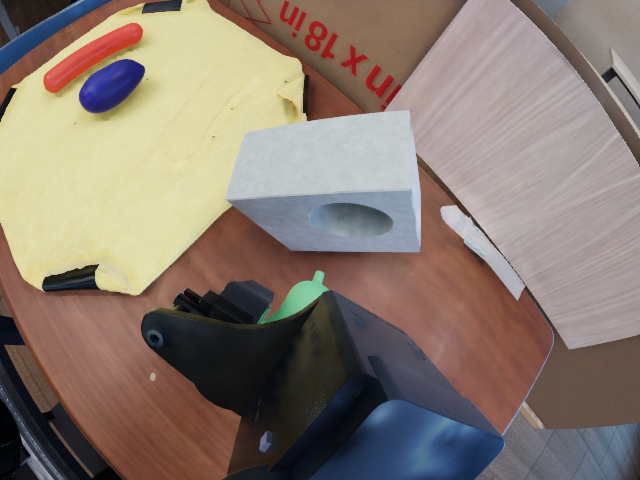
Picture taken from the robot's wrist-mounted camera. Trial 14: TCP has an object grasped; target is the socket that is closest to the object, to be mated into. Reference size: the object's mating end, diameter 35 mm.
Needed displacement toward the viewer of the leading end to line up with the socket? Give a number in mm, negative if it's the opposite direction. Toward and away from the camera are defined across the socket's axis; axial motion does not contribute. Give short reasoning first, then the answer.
Leading end at (320, 271), socket at (350, 222)
Gap along the axis ≈ 24.4 mm
Pushed straight in, it lands at (326, 223)
Its miss has a component of 3.8 px away from the viewer
Scale that way ≈ 0.8 px/mm
Offset = 3.8 / 0.8 = 4.7 mm
Answer: 4.7

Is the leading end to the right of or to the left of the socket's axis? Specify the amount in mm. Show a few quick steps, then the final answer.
Leading end at (320, 271), socket at (350, 222)
Gap along the axis ≈ 24.4 mm
Pushed straight in, it lands at (326, 223)
Its miss has a component of 23.5 px to the left
Scale that way ≈ 2.08 px/mm
Offset = 23.5 / 2.08 = 11.3 mm
Answer: left, 11.3 mm

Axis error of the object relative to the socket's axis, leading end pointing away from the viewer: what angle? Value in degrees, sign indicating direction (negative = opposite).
7

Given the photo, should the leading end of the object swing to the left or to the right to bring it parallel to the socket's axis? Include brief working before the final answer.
Leading end at (320, 271)
10 mm back along its center line: (313, 291)
If it were straight, that would be at (317, 292)
The difference has a component of 4.0 px to the left
At about 2.2 px/mm, that's 4.0 / 2.2 = 1.8 mm
Its back end leans asin(1.8 / 10) = 10° that way, so its leading end points to the right
Answer: left
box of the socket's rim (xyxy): [309, 202, 393, 237]
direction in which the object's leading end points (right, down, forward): [0.31, -0.86, 0.41]
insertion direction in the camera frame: [0.13, -0.94, 0.32]
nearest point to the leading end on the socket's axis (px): (345, 272)
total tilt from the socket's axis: 12°
